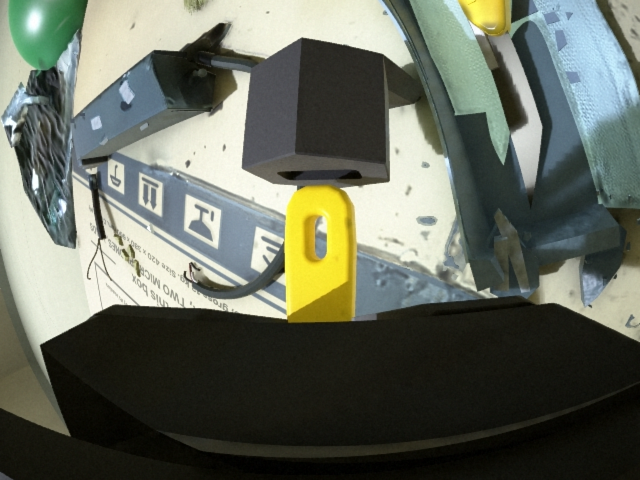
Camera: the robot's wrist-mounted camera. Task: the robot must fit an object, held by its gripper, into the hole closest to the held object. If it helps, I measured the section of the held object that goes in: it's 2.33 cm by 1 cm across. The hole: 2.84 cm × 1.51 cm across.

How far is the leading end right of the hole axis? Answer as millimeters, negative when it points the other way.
0.3
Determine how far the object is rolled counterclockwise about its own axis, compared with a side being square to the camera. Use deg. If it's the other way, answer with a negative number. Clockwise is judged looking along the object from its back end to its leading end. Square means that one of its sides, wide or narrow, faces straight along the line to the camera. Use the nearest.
17
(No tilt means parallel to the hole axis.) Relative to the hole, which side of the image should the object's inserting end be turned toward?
Right
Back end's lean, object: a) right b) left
a
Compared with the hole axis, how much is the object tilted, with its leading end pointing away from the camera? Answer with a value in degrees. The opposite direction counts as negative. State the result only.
0
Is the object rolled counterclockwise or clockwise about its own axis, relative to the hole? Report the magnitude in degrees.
Counterclockwise, 2°
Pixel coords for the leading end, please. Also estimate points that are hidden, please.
(320, 186)
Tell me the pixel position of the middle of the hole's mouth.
(320, 175)
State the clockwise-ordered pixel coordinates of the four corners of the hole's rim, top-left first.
(273, 171), (357, 169), (363, 179), (288, 180)
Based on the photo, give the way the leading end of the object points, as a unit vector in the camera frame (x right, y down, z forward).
[0.00, -1.00, 0.01]
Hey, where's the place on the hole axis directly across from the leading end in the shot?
(319, 186)
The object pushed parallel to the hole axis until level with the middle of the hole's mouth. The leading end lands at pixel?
(320, 175)
